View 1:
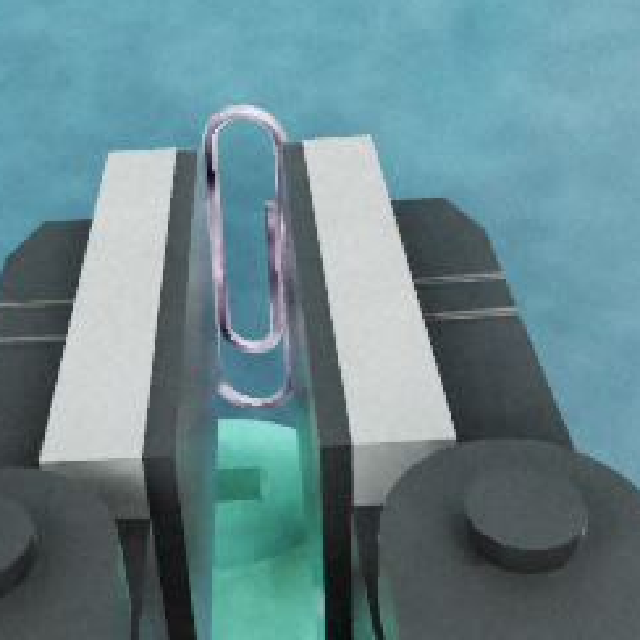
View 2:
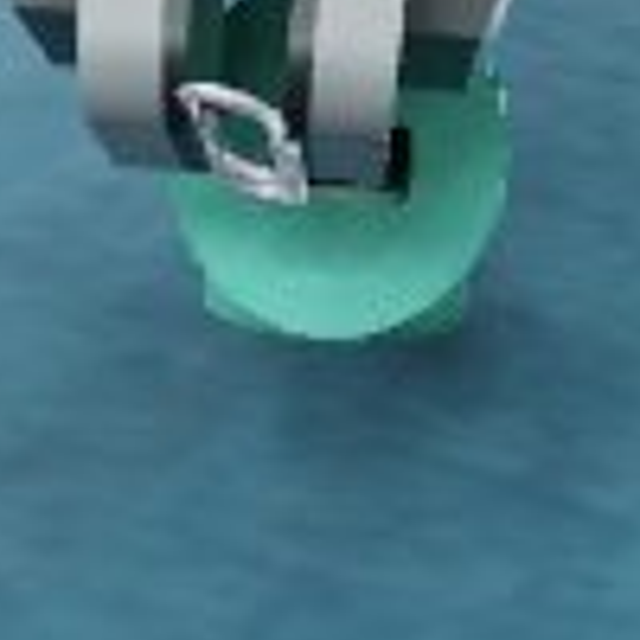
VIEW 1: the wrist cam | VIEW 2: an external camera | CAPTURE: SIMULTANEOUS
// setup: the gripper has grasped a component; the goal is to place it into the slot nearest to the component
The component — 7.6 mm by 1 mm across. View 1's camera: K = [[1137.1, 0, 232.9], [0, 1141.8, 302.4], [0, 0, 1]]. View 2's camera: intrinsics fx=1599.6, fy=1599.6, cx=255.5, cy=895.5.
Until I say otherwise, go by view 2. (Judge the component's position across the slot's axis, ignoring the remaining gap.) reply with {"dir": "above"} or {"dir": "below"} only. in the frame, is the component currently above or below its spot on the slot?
{"dir": "below"}

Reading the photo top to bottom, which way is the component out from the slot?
Toward the bottom

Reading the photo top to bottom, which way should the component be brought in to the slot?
Toward the top

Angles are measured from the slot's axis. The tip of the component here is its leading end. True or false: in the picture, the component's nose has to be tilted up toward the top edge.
True

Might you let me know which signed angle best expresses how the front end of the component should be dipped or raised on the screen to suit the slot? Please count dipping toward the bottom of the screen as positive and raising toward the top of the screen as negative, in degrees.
-13°

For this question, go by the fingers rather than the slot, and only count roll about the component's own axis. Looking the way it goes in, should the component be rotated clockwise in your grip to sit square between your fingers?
No

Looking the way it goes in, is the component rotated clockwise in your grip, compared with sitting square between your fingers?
Yes

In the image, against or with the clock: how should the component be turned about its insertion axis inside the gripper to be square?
against the clock

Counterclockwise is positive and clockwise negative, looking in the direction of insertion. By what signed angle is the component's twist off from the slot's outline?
-13°

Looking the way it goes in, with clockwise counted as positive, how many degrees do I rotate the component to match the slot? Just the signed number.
-13

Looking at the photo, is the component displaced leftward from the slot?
Yes

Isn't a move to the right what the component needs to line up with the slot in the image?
Yes
